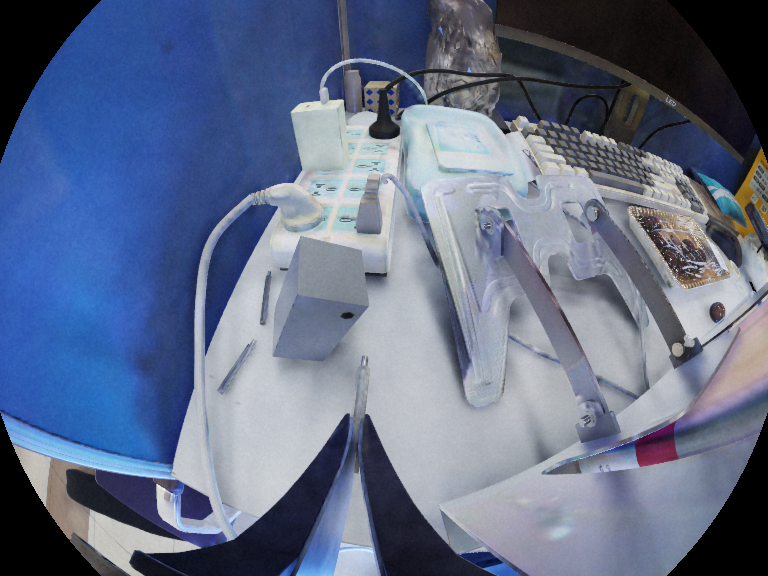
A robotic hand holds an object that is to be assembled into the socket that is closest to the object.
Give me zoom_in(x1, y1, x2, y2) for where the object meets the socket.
zoom_in(270, 300, 430, 460)
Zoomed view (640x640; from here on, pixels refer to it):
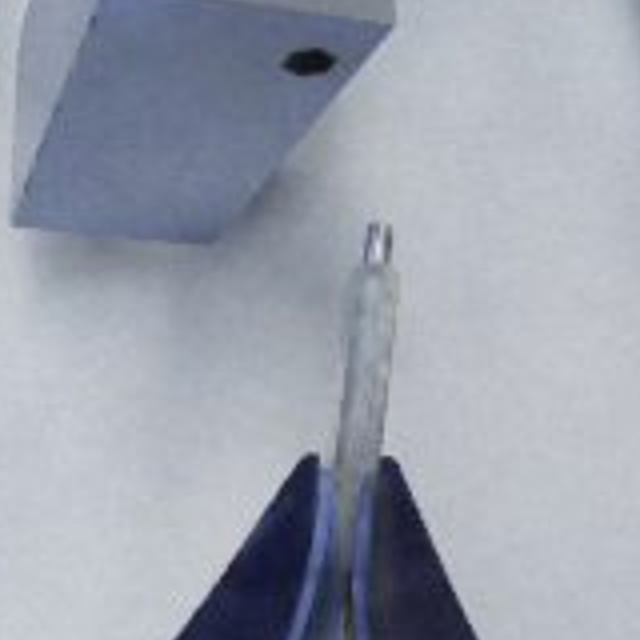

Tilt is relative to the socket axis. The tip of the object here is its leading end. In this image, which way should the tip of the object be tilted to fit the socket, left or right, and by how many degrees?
Left, 13 degrees

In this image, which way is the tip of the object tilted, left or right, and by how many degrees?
Right, 13 degrees

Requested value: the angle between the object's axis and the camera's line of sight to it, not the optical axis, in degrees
62°

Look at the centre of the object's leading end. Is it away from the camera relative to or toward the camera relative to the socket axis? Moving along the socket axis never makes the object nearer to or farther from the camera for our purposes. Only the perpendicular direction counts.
toward

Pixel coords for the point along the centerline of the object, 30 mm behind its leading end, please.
[347, 495]

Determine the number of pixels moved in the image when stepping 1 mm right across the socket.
8.2

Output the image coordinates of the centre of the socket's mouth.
[309, 62]

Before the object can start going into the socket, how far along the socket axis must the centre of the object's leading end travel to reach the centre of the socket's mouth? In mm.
24 mm

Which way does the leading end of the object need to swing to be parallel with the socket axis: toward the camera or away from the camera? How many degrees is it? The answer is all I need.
toward, 7°

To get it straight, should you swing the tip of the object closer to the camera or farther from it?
closer

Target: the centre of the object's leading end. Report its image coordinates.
[381, 228]

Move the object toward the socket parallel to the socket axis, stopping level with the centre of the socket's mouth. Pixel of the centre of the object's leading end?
[356, 38]
